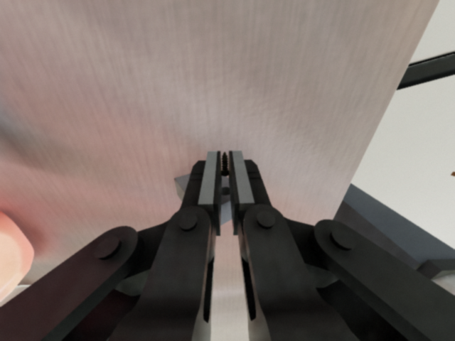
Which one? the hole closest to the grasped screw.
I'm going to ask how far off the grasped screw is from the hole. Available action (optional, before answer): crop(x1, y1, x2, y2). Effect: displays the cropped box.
crop(170, 110, 270, 210)
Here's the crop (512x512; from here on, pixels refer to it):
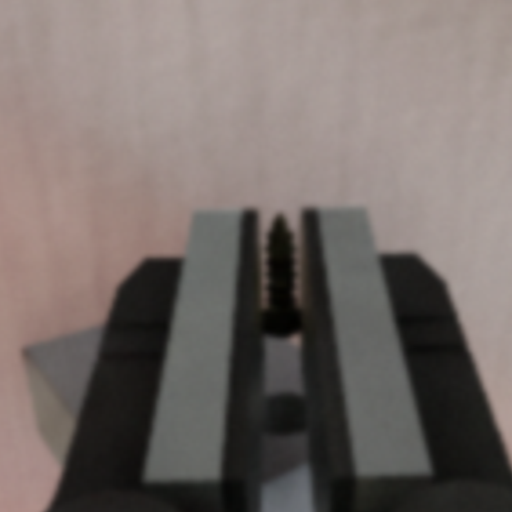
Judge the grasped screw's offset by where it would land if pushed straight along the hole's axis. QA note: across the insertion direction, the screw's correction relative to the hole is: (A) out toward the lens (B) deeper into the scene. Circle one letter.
B
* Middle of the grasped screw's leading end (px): [282, 328]
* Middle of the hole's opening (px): [284, 413]
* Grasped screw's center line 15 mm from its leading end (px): [279, 210]
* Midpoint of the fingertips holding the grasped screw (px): [282, 316]
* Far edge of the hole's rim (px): [284, 392]
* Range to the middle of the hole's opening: 9.6 cm
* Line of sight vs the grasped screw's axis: 58°
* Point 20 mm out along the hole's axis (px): [283, 278]
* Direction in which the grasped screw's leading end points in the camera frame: [0.01, 0.86, 0.51]
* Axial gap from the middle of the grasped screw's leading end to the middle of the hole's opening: 16 mm
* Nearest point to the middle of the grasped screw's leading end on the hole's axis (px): [283, 308]
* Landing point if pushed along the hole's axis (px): [282, 437]
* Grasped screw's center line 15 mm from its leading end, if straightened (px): [281, 206]
